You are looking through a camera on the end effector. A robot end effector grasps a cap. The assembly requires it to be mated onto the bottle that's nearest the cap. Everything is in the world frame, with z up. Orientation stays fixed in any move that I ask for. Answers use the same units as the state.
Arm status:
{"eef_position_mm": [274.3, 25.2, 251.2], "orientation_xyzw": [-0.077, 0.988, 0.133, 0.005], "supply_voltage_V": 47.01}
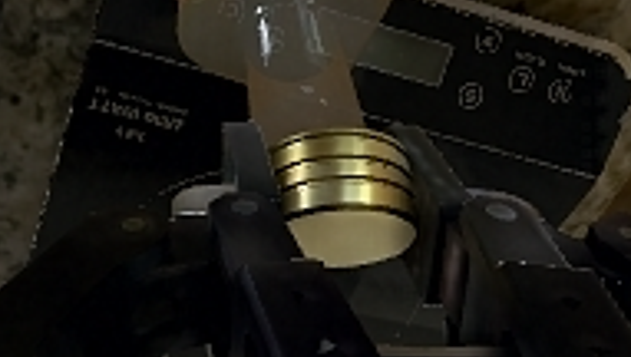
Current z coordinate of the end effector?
251.2

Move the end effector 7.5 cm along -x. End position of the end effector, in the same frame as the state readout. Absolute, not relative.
[199.3, 25.2, 251.2]

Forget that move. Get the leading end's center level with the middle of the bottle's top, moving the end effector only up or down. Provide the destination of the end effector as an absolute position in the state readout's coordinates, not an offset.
[274.3, 25.2, 245.5]
